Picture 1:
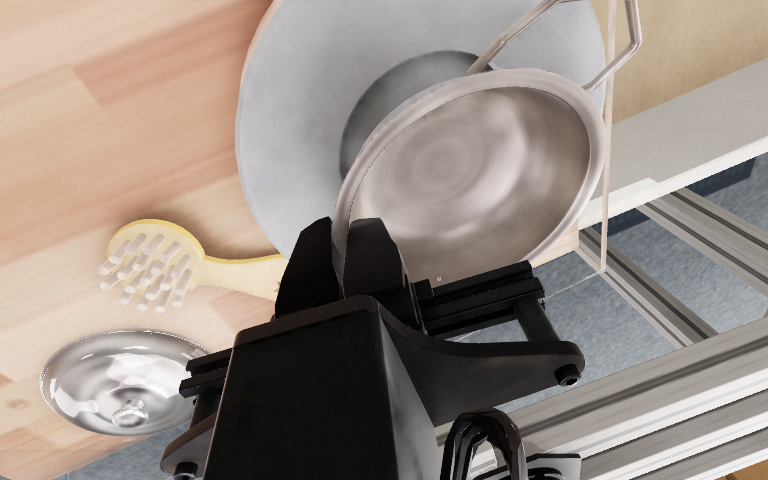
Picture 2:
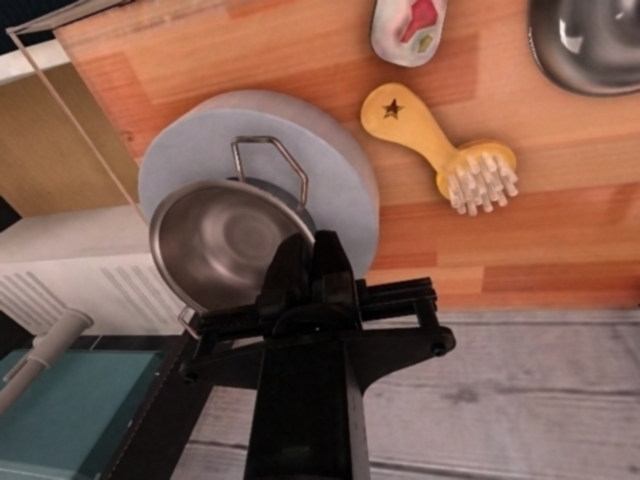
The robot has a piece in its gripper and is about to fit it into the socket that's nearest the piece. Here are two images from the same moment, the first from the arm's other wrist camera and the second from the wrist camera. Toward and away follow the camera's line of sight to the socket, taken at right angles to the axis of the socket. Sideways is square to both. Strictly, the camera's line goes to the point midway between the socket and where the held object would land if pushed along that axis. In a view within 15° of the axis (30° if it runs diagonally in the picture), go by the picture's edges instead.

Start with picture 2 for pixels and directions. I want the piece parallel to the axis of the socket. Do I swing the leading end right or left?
left
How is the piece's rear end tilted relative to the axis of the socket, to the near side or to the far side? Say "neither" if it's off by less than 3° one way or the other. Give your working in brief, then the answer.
If it were straight, the piece would be seen about 45° from end-on
It's seen about 37° from end-on
Its rear end leans 45 - 37 = 8° to the near side, so its leading end points to the far side
So: near side
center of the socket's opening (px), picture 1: (435, 157)
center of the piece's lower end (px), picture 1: (440, 164)
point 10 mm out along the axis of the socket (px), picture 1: (445, 167)
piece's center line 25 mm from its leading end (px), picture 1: (467, 204)
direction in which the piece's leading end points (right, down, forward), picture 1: [-0.27, -0.68, 0.68]
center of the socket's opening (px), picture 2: (256, 232)
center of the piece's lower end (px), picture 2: (253, 238)
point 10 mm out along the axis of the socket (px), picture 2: (251, 243)
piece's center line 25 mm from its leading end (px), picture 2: (237, 261)
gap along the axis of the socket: 6.0 mm
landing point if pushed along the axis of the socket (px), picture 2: (256, 232)
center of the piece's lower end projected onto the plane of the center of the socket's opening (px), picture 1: (435, 158)
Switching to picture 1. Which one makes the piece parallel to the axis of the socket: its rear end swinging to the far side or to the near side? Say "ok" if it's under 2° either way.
near side
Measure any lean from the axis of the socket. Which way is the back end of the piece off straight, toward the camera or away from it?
Away from the camera, by 8°.
